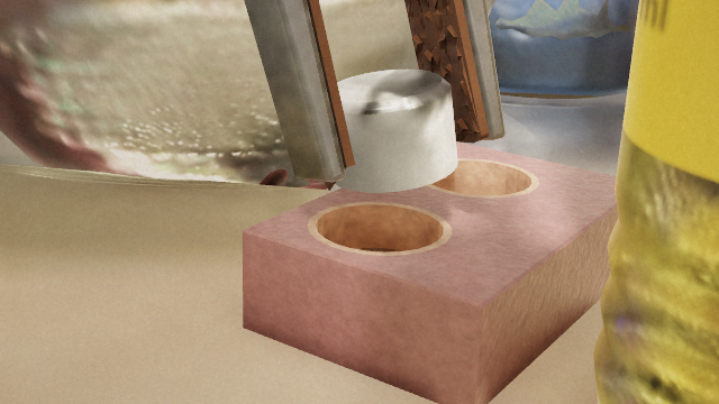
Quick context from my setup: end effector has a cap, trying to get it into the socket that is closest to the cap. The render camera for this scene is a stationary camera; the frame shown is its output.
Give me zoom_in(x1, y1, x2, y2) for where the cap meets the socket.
zoom_in(210, 10, 510, 310)
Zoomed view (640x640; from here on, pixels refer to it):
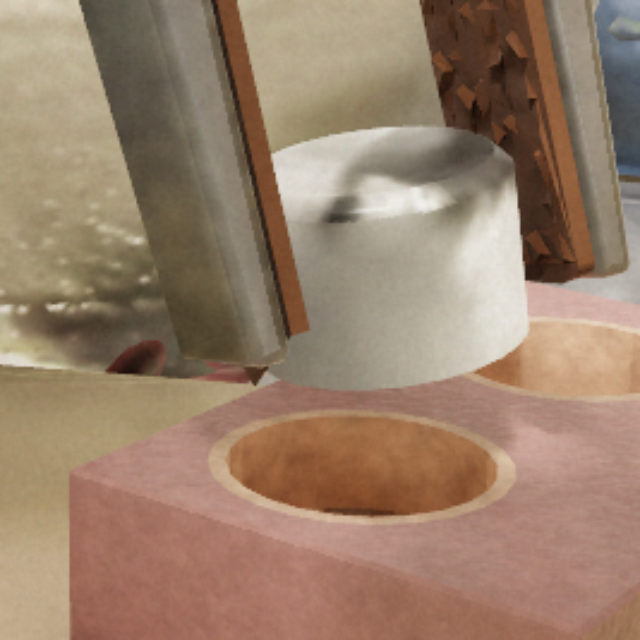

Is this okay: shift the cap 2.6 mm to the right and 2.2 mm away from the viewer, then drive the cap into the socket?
Not yet. That move goes the wrong way. Tilt the cap's tail end 9° to the right and 3° away from the viewer, pivoting on its lower end. Move the cap 2.6 mm to the left and 2.2 mm away from the viewer. Then push it straight in.

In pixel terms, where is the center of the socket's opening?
(362, 463)

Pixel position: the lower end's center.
(391, 337)

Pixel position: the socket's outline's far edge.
(365, 416)

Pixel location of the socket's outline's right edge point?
(498, 469)

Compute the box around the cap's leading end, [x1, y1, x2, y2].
[255, 289, 528, 390]

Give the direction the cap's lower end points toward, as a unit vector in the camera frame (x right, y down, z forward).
[0.12, 0.92, 0.38]

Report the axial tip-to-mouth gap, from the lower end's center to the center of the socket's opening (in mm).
15.8 mm

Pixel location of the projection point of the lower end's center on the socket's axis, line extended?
(368, 329)
